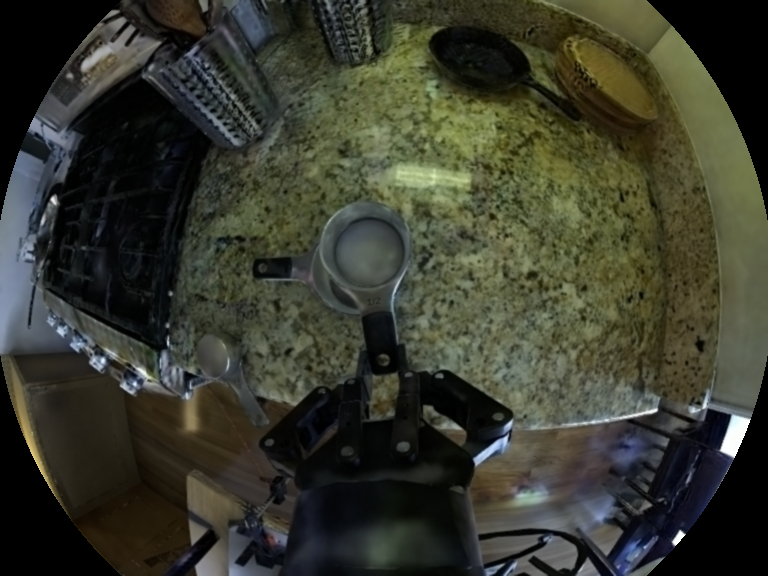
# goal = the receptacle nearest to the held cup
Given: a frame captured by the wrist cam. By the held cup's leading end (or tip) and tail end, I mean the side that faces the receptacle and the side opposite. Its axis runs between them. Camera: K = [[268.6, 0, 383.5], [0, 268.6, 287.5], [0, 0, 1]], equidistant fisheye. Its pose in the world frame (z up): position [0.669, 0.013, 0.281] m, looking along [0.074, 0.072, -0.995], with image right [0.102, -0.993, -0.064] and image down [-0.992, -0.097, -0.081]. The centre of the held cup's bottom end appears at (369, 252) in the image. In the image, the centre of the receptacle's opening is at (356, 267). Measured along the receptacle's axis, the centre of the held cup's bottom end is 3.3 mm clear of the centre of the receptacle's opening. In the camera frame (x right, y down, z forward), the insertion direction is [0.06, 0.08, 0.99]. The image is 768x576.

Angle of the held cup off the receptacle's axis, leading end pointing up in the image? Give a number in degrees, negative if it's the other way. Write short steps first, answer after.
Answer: Leading end at (369, 252)
30 mm back along its center line: (365, 246)
If it were straight, that would be at (364, 243)
The difference has a component of 2.3 px down in the image
At about 1.25 px/mm, that's 2.3 / 1.25 = 1.8 mm
Its tail end leans asin(1.8 / 30) = 3° that way, so its leading end points up in the image
Answer: 3
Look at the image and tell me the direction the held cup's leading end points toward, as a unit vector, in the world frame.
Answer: [0.06, 0.03, -1.00]
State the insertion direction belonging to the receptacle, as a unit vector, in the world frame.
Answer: [0.00, 0.00, -1.00]
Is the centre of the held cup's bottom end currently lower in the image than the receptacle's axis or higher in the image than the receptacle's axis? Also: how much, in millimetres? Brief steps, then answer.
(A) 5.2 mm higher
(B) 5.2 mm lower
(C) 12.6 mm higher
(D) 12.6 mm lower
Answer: Leading end at (369, 252), receptacle at (356, 267)
Gap along the axis ≈ 3.3 mm
Pushed straight in, it lands at (369, 252)
Its miss has a component of 13.9 px up in the image
Scale that way ≈ 1.1 px/mm
Offset = 13.9 / 1.1 = 12.6 mm
Answer: C
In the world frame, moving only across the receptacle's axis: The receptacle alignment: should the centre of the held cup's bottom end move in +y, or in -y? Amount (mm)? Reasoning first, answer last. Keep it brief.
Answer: Move right ≈ -11.6 mm, along [0.10, -0.99, 0.00]
Move down in the image ≈ 12.7 mm, along [-0.99, -0.10, 0.00]
y: -11.6 × -0.99 + 12.7 × -0.1 = 10.2 mm
Answer: +y, 10.2 mm
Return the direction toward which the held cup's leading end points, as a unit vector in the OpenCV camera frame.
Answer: [0.04, 0.02, 1.00]
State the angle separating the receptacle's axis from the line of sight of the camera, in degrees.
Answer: 13 degrees
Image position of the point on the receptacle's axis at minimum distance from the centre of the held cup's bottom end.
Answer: (355, 266)
